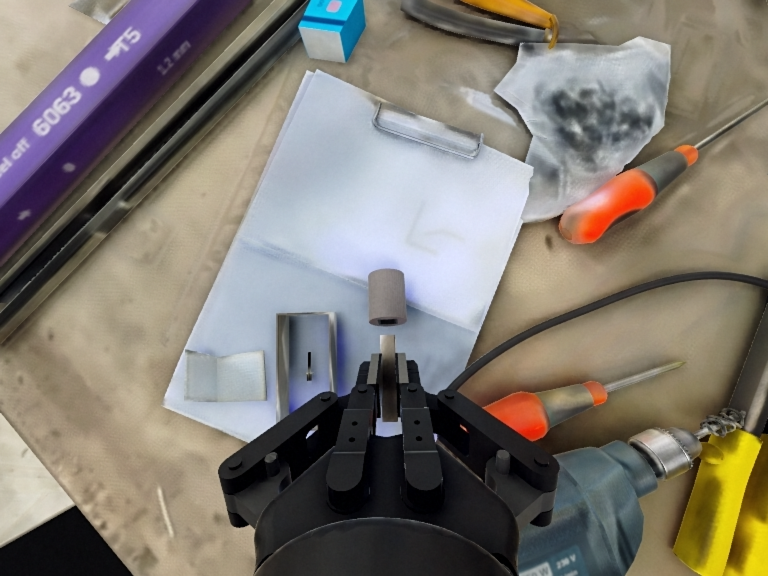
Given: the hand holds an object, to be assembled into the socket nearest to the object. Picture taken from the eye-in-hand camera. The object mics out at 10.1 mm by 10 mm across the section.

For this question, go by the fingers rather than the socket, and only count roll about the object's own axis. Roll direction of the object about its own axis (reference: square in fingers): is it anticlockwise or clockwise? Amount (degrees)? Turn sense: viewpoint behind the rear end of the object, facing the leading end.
Hard to tell from this view: somewhere between 16 degrees clockwise and 16 degrees anticlockwise. I'd look again from closer, or from another side.

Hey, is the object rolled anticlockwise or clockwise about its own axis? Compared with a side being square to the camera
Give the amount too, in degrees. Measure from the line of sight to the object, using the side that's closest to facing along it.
Can't tell exactly from this view: probably between 20 degrees clockwise and 13 degrees anticlockwise. I'd look again from closer, or from another side.

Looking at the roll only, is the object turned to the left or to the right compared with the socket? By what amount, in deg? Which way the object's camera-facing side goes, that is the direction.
Unclear from this view: probably between 8 degrees left and 25 degrees right. I'd look again from closer, or from another side.

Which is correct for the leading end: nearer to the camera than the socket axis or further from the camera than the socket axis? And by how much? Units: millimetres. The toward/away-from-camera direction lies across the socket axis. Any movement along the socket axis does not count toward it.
Hard to tell from this view: somewhere between 4.0 mm nearer and 8.0 mm further. A closer look or another angle would help.
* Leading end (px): [387, 336]
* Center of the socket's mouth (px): [387, 321]
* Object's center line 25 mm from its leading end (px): [389, 373]
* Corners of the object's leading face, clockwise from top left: [380, 335], [394, 334], [395, 337], [381, 338]

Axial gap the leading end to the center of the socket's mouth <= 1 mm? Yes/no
No
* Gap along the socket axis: 11.0 mm
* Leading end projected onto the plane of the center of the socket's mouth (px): [387, 320]
